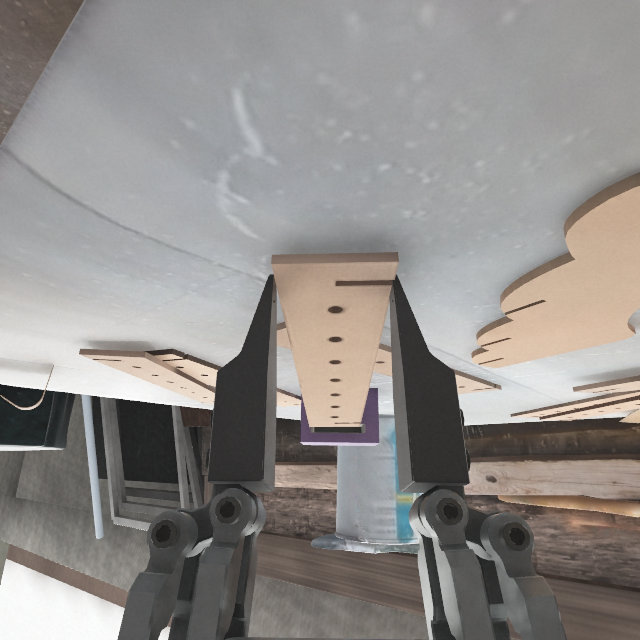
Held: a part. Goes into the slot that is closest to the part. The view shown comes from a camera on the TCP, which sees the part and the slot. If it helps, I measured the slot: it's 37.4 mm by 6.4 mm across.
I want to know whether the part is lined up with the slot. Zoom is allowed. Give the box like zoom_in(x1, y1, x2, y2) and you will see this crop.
zoom_in(280, 340, 390, 450)
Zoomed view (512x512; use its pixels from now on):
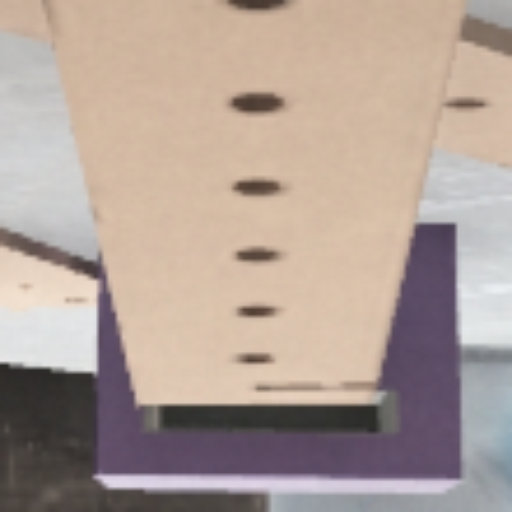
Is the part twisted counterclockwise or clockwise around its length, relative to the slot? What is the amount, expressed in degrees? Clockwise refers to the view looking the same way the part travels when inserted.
Counterclockwise, 1°
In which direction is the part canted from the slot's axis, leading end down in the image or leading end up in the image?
Down
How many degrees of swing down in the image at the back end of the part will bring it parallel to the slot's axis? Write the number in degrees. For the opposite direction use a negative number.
7
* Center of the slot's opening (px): (270, 410)
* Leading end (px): (254, 393)
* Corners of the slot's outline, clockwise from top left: (153, 388), (387, 391), (388, 432), (152, 429)
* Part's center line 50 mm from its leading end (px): (254, 302)
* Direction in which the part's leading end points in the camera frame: [0.03, 0.44, 0.90]
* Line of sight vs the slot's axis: 5°
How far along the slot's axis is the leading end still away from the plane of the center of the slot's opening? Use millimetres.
Hard to tell when looking along the axis: probably 21 to 56 mm. A side view would help.
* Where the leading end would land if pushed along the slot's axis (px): (254, 413)
